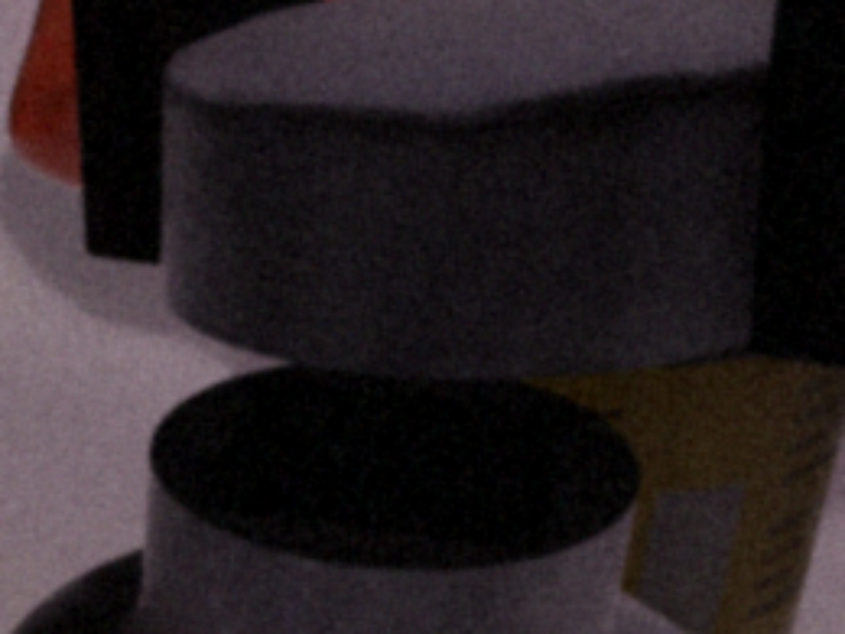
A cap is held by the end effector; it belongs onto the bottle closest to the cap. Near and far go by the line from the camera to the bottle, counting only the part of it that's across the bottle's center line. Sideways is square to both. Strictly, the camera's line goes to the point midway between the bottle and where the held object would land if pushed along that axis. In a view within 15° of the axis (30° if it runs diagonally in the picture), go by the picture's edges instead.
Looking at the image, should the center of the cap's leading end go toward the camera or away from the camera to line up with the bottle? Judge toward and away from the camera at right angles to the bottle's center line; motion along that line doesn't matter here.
Toward

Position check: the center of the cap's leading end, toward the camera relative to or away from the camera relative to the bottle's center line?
Away

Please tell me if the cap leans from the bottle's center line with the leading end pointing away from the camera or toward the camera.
Toward

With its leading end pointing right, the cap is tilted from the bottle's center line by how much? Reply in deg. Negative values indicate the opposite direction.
4
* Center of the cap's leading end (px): (477, 273)
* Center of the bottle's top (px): (387, 455)
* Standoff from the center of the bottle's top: 11.9 mm
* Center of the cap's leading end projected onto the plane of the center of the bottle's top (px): (453, 440)
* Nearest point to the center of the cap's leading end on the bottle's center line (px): (408, 288)
